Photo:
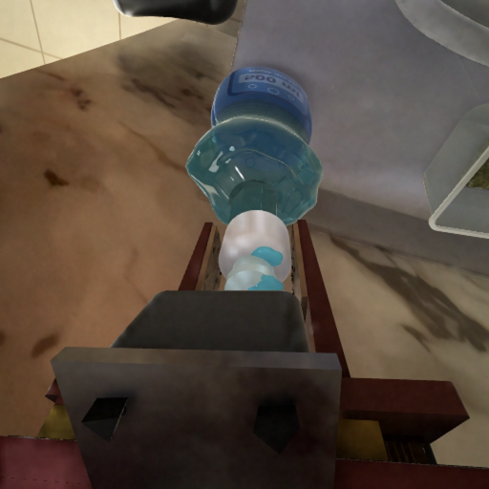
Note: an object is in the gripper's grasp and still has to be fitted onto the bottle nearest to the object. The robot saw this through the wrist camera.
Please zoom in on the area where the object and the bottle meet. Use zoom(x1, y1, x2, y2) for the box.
zoom(180, 170, 360, 350)
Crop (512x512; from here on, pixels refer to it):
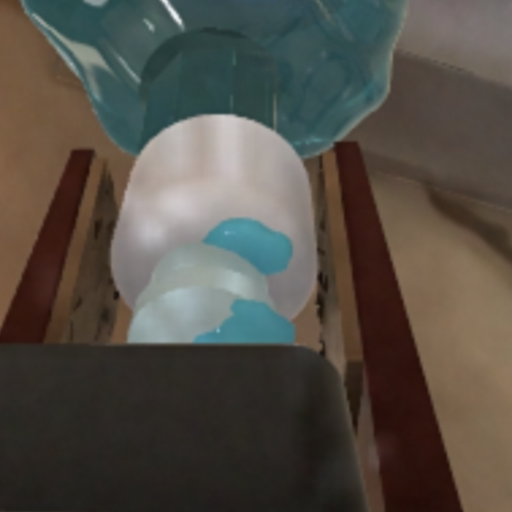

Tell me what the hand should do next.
Swing the object's tail end 14 deg away from the camera, pivoting on its leading end. Move the object 2 mm left. Then slide it straight on.

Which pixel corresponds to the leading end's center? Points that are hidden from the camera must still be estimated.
[218, 199]

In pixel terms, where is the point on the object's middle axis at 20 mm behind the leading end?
[213, 266]

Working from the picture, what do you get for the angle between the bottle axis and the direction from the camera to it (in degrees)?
42 deg

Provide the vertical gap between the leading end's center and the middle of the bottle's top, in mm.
7 mm

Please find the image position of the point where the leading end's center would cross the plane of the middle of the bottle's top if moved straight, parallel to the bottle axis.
[220, 169]
